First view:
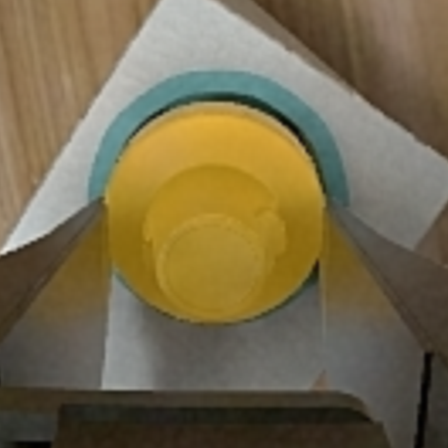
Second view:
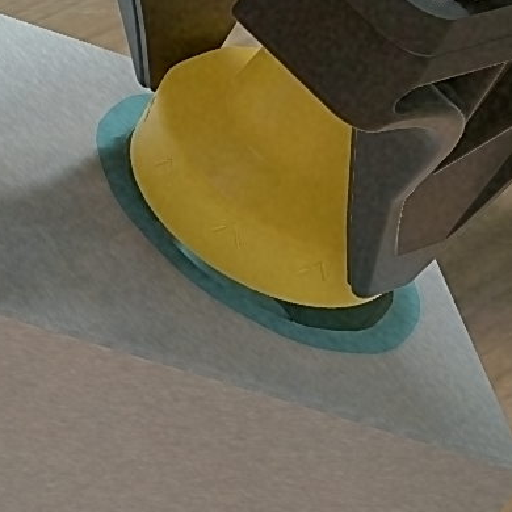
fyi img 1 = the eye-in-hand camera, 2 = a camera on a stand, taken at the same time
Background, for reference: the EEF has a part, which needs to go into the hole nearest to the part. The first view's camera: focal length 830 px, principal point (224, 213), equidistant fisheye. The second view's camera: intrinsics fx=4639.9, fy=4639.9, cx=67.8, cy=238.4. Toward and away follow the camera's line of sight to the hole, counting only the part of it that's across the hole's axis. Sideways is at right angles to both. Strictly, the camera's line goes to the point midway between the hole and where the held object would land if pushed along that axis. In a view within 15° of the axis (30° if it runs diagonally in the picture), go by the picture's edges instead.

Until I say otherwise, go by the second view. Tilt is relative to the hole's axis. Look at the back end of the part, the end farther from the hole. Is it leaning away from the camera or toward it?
Toward it
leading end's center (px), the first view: (214, 205)
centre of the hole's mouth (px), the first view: (218, 200)
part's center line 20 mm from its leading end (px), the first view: (212, 244)
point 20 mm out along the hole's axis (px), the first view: (219, 222)
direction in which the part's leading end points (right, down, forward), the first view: [0.00, -0.33, 0.94]
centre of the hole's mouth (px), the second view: (259, 221)
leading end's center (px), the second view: (267, 200)
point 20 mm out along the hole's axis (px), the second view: (338, 111)
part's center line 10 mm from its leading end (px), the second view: (299, 147)
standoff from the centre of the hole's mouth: 0.3 cm
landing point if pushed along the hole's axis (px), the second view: (254, 218)
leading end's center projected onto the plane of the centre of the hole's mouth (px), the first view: (214, 202)
